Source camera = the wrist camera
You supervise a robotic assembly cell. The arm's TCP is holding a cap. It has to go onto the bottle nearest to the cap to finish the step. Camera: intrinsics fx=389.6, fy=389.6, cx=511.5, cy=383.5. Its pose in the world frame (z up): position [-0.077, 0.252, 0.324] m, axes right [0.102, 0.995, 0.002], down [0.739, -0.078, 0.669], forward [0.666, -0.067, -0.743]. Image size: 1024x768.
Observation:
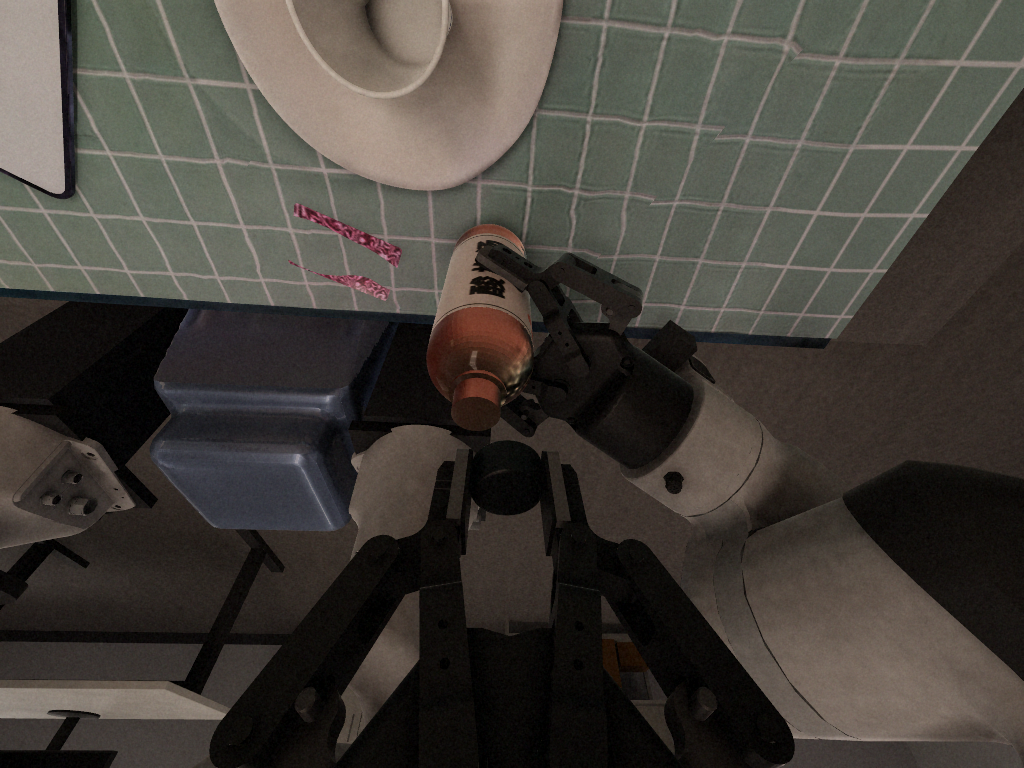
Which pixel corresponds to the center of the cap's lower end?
(506, 465)
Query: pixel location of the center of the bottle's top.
(475, 414)
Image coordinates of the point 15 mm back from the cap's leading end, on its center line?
(506, 492)
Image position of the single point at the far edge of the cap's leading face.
(504, 487)
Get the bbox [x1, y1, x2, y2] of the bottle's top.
[451, 396, 500, 431]
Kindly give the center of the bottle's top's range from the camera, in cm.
19.9 cm
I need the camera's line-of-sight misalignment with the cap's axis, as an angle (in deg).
47.0 deg
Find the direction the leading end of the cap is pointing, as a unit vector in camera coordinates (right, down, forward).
[-0.01, -0.58, 0.82]
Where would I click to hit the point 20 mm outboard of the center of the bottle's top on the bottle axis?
(472, 445)
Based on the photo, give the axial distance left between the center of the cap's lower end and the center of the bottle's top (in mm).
31.3 mm
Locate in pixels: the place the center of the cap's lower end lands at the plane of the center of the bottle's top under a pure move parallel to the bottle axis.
(507, 414)
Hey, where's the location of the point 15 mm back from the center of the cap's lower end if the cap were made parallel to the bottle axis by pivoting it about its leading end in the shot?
(506, 494)
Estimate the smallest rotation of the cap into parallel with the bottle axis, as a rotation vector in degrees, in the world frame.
[1, 7, 0]
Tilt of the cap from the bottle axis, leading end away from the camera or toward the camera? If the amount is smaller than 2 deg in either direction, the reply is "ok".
Away
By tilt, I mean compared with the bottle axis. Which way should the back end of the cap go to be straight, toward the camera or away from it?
Away from the camera, by 6.8°.
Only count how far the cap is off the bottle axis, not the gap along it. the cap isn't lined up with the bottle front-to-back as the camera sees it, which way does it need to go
back, away from the camera
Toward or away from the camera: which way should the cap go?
Away from the camera
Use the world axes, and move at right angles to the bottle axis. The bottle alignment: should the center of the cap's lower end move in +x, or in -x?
-x
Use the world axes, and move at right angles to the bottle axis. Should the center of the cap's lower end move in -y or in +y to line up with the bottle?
-y
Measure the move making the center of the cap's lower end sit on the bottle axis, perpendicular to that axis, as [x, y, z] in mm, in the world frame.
[-1.3, -15.9, 0.0]
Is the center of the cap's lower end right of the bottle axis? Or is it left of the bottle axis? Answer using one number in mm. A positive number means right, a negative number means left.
15.9
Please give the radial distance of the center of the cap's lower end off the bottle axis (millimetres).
16.0 mm
